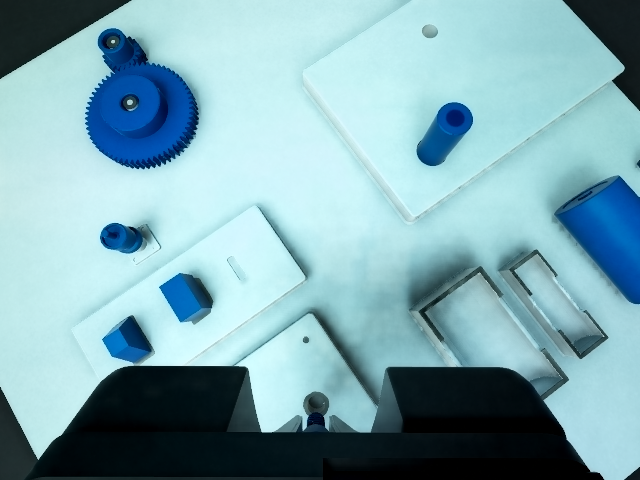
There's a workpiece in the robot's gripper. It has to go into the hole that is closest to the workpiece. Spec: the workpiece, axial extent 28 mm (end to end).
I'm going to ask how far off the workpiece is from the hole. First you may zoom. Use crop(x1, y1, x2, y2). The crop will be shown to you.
crop(280, 370, 380, 470)
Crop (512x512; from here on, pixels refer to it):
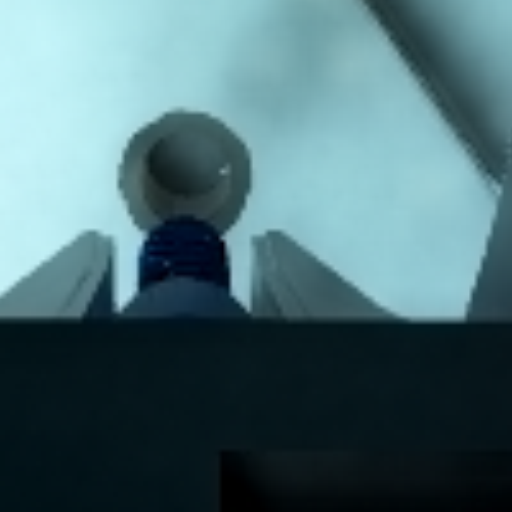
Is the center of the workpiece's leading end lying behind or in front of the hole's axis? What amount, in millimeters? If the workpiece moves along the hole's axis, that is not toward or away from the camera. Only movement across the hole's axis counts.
3.8 mm behind
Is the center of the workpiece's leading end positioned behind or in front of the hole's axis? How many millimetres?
3.8 mm behind
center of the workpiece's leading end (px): (183,262)
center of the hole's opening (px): (185,178)
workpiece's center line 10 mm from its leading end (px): (182,306)
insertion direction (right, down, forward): [0.02, 0.16, 0.99]
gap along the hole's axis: 12.3 mm
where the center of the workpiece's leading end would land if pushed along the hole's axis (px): (187,220)
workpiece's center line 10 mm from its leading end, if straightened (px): (180,300)
